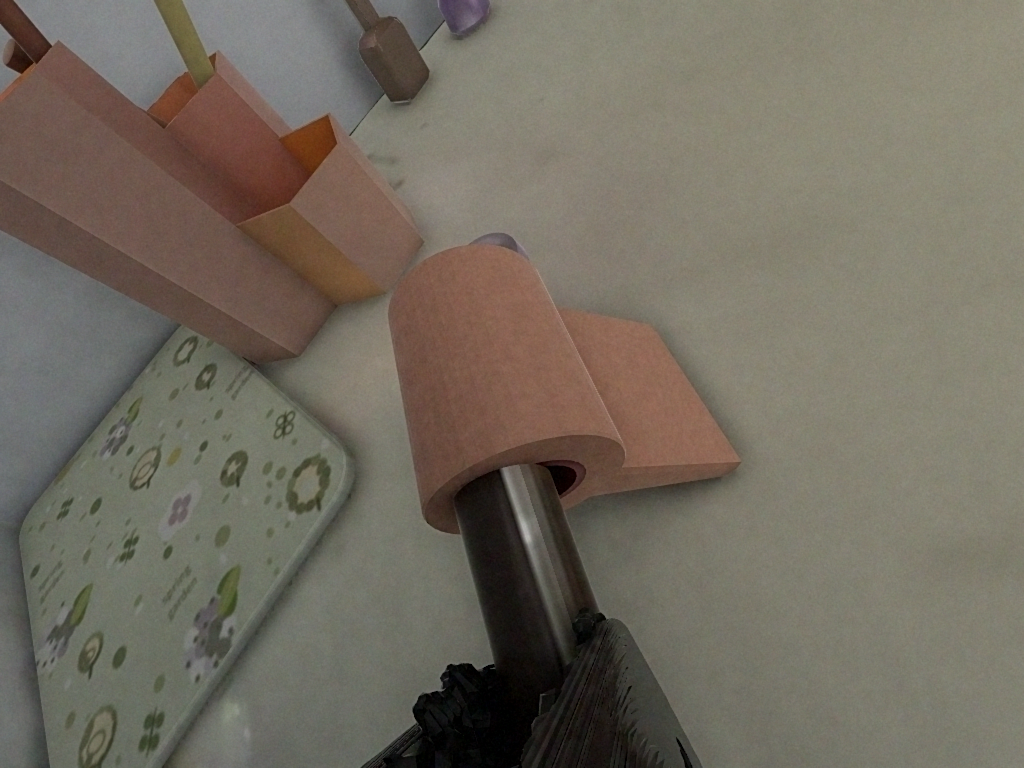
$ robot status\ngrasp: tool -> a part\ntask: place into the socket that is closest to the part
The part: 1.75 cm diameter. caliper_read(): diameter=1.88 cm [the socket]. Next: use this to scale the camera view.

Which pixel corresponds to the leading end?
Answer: (502,490)

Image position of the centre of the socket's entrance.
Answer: (528,491)

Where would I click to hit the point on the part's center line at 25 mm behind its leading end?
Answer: (552,651)

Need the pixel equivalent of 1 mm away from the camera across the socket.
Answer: 2.0

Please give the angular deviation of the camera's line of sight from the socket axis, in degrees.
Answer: 69 degrees

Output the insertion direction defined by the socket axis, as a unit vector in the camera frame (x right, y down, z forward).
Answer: [-0.28, -0.78, 0.56]

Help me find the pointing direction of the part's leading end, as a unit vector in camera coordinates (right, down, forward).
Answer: [-0.29, -0.77, 0.57]

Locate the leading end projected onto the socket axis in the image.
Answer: (528,492)

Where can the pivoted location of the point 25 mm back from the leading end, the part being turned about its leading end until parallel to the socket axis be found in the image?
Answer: (550,652)

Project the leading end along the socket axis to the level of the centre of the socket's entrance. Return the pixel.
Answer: (502,488)

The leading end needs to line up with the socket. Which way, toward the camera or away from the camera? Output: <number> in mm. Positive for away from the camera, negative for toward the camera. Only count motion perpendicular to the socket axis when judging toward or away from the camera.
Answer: 5

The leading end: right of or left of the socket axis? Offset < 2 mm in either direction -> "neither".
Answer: Left

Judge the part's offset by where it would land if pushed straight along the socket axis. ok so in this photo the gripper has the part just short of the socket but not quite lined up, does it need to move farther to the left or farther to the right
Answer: farther to the right
